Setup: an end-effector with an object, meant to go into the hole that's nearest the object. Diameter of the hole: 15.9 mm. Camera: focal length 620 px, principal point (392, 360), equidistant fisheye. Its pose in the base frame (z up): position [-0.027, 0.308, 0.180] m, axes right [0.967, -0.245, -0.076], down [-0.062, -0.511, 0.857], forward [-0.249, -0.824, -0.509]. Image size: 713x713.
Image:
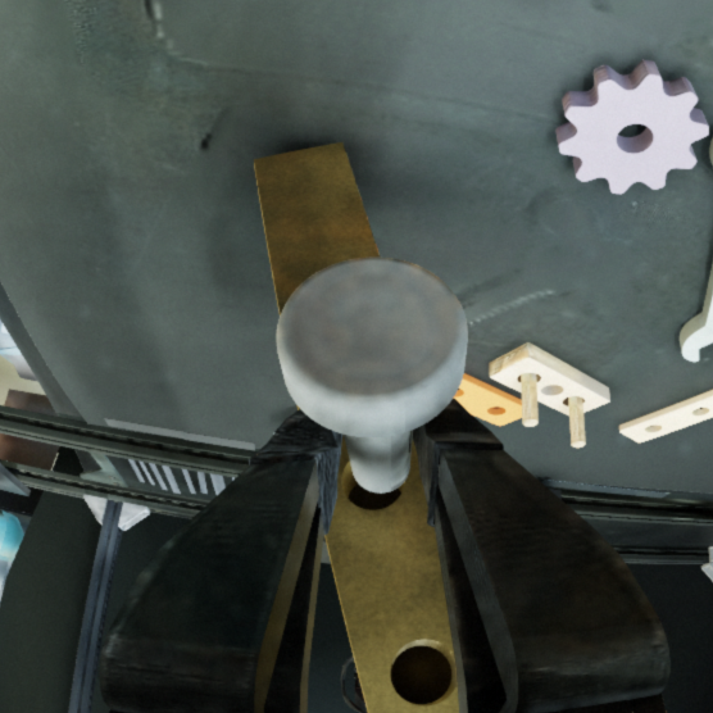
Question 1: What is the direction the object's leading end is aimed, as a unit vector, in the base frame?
[-0.23, -0.97, 0.07]

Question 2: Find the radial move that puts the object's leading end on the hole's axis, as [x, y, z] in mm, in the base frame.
[-2.0, 0.5, 0.6]

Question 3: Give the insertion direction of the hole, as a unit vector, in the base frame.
[-0.24, -0.97, 0.00]

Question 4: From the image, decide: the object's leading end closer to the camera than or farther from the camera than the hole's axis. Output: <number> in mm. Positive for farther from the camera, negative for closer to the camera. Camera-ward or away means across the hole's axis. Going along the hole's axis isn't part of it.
0

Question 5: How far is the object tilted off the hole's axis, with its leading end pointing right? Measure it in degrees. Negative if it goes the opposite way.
0.2

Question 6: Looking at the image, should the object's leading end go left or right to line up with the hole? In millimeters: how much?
2 mm left

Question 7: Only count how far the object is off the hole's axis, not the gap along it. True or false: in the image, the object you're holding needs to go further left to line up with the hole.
True

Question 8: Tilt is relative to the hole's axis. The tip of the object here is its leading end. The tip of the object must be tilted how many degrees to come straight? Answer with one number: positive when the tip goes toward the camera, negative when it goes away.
-4.2°

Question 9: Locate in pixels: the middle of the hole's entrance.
(373, 479)

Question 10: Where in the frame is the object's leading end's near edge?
(383, 493)

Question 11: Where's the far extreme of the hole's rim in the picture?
(370, 450)

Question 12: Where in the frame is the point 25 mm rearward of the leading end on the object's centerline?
(377, 415)

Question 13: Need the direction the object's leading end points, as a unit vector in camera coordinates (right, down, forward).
[0.01, 0.57, 0.82]

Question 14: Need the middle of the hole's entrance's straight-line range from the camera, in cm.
15.7 cm

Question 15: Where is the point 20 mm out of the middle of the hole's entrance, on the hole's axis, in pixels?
(370, 449)

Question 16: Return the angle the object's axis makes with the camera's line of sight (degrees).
25.0

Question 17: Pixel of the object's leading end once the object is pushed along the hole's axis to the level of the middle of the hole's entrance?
(381, 478)
